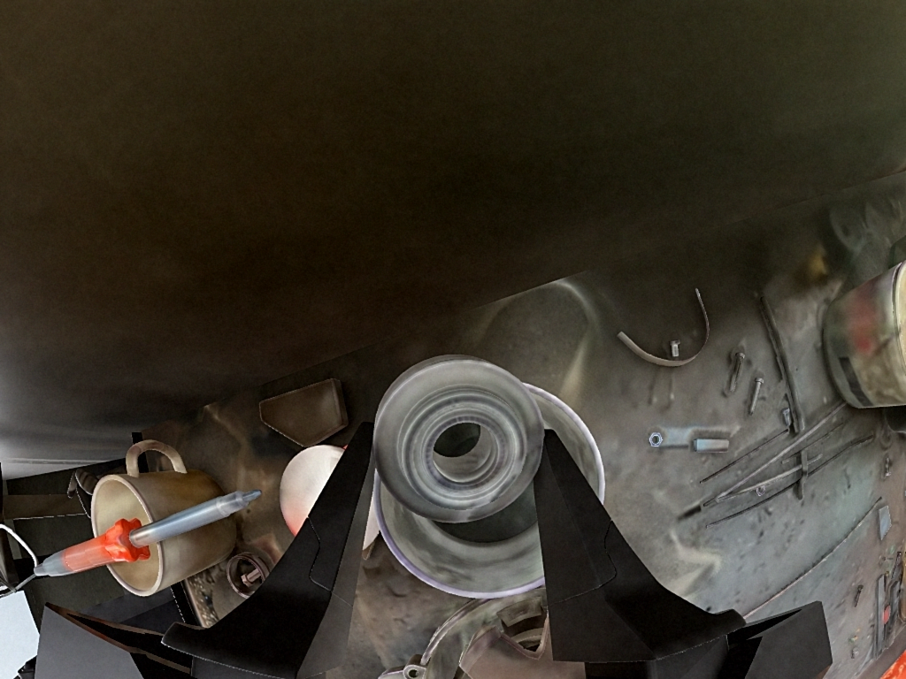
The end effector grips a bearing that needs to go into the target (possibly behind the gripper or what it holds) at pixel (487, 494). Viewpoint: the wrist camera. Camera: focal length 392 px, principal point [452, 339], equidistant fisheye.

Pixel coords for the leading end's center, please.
[453, 431]

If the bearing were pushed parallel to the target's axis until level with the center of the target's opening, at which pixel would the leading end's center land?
[458, 431]

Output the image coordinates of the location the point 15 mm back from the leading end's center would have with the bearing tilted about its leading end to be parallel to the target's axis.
[448, 432]

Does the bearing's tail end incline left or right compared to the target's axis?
Right

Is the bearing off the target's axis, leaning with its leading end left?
Yes

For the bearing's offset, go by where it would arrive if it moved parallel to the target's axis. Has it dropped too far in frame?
No

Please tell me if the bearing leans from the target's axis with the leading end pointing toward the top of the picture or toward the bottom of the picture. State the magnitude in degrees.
16° up

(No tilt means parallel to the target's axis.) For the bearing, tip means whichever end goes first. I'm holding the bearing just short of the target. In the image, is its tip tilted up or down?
Up
